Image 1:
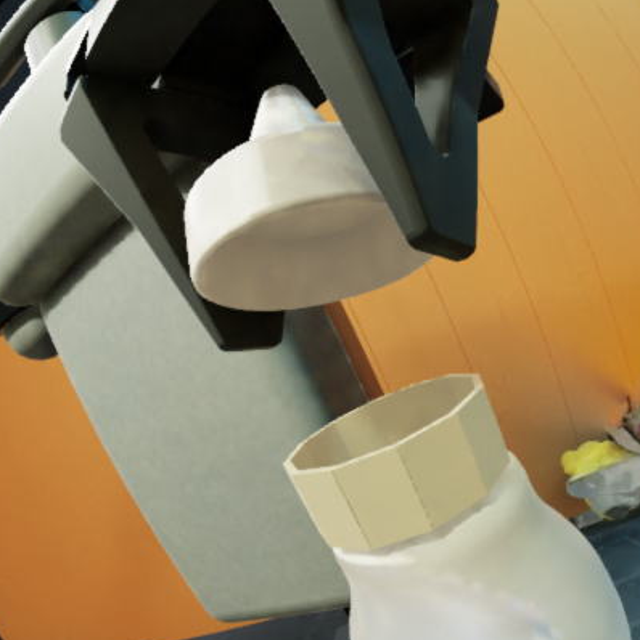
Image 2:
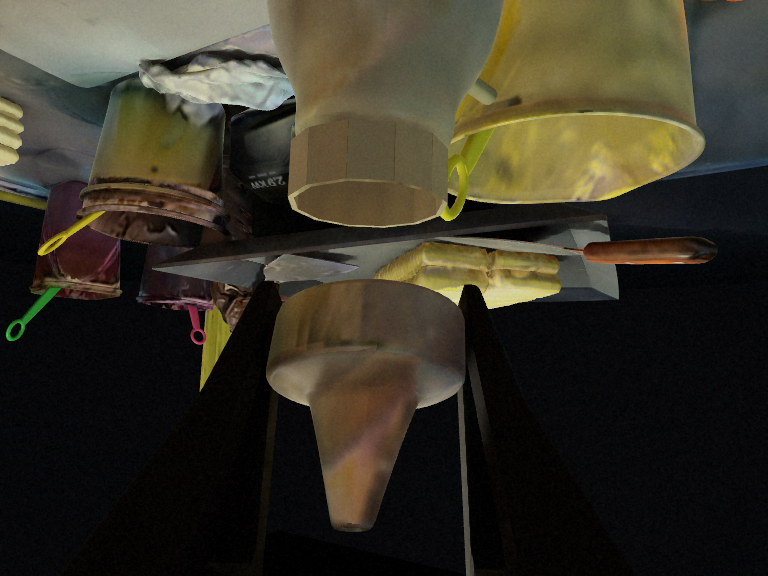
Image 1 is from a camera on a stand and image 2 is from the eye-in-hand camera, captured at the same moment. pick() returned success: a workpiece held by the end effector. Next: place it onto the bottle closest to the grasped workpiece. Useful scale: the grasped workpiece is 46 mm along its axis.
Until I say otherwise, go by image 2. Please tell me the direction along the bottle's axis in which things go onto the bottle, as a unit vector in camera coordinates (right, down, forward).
[0.03, -0.99, 0.15]
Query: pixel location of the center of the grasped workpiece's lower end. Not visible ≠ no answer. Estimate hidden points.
(370, 320)
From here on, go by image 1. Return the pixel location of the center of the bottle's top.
(381, 418)
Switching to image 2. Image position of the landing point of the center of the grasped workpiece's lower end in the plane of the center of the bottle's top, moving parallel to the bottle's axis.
(374, 206)
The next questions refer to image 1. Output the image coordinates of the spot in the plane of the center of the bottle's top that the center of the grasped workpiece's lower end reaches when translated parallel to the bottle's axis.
(388, 416)
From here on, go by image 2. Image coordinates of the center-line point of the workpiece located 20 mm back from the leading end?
(368, 401)
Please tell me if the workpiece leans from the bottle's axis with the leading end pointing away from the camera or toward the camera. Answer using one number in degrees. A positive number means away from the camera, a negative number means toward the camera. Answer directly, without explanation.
22
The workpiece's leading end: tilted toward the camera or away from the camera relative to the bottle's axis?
Away
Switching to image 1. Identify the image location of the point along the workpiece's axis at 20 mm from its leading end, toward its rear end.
(304, 177)
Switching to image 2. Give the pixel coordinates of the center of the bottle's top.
(367, 206)
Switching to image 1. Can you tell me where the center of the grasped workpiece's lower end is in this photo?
(319, 270)
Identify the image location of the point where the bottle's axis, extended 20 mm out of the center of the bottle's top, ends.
(333, 316)
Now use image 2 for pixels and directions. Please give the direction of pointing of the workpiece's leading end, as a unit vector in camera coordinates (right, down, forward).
[0.01, -0.85, 0.52]
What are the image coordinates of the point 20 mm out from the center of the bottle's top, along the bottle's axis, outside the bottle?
(365, 286)
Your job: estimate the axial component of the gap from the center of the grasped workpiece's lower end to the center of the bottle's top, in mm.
28.2 mm
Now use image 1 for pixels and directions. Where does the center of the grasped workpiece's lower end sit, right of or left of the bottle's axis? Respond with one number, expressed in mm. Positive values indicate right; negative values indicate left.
1.3
